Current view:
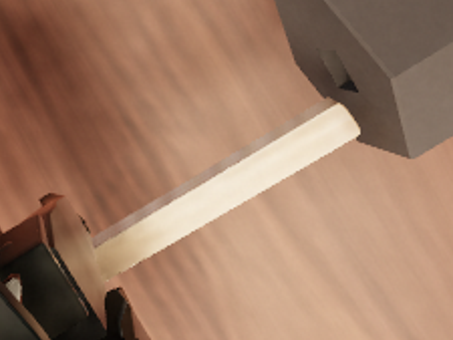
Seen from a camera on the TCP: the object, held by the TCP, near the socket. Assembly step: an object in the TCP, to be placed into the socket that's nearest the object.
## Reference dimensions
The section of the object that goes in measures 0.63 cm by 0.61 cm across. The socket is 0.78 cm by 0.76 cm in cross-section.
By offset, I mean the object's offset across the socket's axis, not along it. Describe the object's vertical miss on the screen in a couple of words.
Too far down
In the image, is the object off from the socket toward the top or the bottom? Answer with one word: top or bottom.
bottom
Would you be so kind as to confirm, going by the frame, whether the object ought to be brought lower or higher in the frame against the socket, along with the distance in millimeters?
Higher, 6.6 mm
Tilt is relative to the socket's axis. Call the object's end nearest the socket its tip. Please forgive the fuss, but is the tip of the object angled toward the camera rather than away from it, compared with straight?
Yes
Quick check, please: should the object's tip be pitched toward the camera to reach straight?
No
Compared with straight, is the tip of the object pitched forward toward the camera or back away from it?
The tip is pitched forward toward the camera.
